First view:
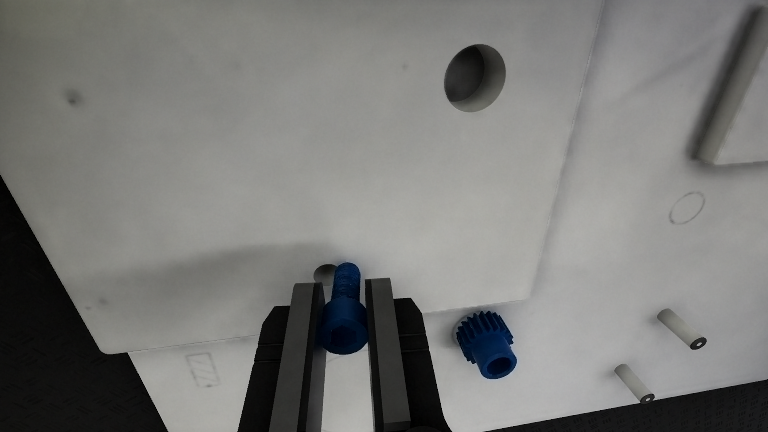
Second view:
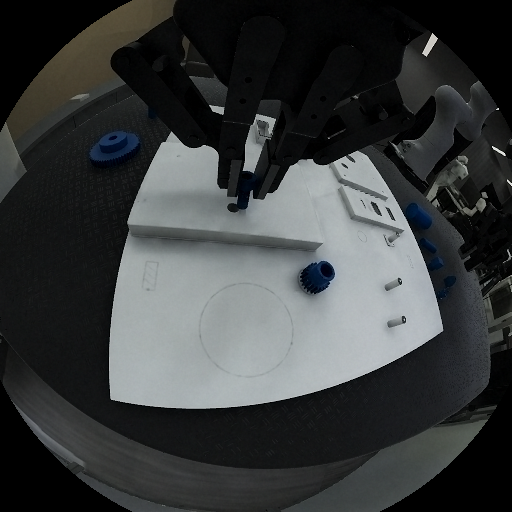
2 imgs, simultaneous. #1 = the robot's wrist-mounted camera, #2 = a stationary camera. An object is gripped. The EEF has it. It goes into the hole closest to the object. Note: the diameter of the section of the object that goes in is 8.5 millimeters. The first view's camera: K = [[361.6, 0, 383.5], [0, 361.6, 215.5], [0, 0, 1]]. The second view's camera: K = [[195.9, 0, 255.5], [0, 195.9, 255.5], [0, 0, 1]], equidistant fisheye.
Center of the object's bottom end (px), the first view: (347, 273)
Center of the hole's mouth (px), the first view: (327, 275)
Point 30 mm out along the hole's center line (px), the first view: (331, 349)
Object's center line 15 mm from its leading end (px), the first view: (345, 304)
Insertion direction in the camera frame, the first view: [-0.17, -0.48, 0.86]
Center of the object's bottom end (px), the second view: (242, 206)
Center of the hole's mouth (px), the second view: (233, 207)
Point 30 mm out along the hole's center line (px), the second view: (243, 177)
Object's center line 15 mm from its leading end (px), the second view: (244, 191)
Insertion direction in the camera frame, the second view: [-0.29, 0.46, 0.84]
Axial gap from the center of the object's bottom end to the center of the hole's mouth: 1.4 mm
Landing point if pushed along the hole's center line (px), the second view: (241, 207)
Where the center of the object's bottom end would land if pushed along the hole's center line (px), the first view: (347, 270)
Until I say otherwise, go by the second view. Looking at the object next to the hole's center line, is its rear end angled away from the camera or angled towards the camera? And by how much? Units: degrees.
0°
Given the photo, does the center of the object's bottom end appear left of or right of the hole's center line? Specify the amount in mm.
5.9 mm right
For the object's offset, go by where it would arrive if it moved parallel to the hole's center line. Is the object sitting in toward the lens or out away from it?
out
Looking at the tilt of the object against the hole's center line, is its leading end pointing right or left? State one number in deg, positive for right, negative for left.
+7
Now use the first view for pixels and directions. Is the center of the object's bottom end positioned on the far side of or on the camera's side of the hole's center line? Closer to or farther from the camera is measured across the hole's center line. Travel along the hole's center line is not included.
Camera's side
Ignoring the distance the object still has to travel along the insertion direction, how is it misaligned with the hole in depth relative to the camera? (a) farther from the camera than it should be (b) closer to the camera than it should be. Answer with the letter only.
b
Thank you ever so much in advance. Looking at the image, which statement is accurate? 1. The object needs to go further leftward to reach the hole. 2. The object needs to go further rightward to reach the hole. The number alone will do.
1
